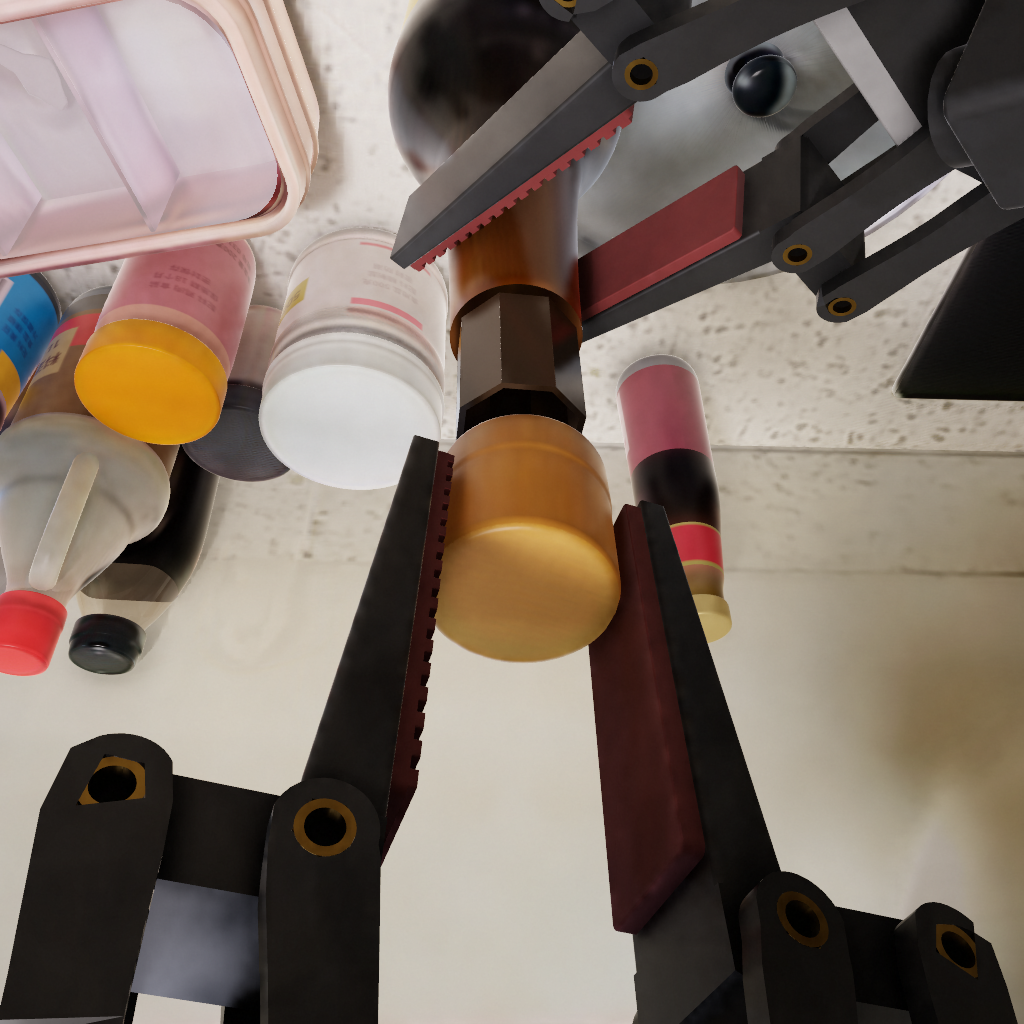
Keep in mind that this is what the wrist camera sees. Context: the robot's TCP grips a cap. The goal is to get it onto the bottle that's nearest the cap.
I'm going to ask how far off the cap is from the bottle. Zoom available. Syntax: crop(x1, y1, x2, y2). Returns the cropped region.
crop(250, 280, 710, 740)
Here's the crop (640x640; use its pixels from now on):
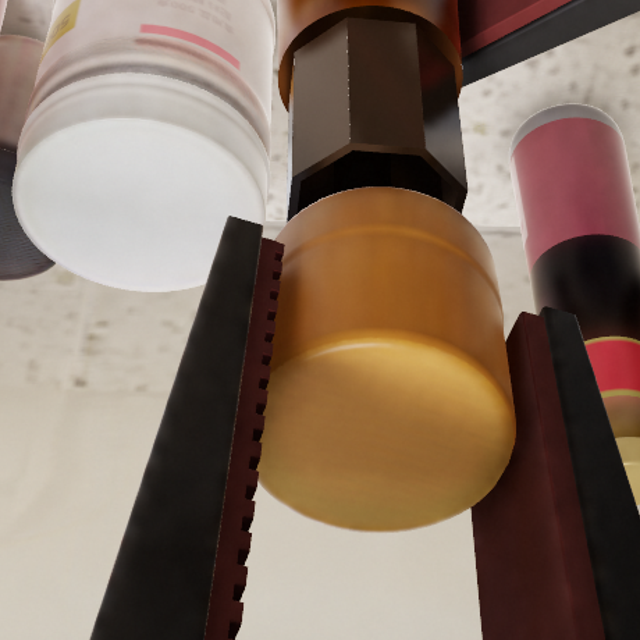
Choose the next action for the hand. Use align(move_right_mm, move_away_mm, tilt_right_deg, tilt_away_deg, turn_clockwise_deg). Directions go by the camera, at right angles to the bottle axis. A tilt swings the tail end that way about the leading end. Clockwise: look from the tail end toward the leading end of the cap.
align(-0.3, 2.0, 2, 13, 0)
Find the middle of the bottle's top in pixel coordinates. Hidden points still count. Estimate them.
(375, 211)
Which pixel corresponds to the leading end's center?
(379, 283)
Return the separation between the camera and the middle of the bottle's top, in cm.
18.0 cm
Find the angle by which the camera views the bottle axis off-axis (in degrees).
46
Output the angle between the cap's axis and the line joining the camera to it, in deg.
37
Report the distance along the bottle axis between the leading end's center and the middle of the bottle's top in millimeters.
16 mm
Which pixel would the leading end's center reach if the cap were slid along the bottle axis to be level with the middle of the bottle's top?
(376, 201)
